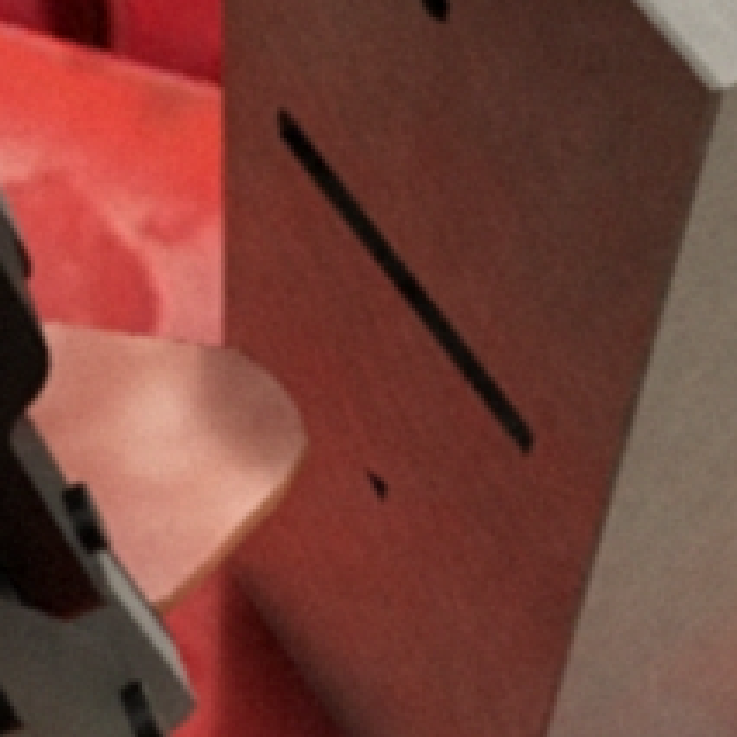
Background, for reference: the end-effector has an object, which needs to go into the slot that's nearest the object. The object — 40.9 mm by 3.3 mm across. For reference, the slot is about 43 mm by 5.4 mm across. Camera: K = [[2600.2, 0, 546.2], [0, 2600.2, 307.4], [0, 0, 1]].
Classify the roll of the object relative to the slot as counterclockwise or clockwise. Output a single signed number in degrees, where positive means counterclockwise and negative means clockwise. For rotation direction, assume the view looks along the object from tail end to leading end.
19.1
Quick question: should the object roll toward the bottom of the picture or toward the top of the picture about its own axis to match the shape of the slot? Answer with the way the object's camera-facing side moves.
down
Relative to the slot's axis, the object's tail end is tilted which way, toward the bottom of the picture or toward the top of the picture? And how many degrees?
up, 10.2°
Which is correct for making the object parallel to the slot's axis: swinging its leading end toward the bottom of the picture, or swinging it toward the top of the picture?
up
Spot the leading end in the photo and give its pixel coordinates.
[289, 398]
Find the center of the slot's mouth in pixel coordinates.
[400, 276]
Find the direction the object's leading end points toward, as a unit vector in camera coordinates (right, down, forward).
[0.88, -0.28, 0.39]
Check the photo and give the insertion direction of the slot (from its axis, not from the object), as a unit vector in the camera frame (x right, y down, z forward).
[0.81, -0.45, 0.38]
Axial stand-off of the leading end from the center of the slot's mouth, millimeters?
15.1 mm
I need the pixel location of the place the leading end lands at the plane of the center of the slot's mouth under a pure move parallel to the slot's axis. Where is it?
[425, 324]
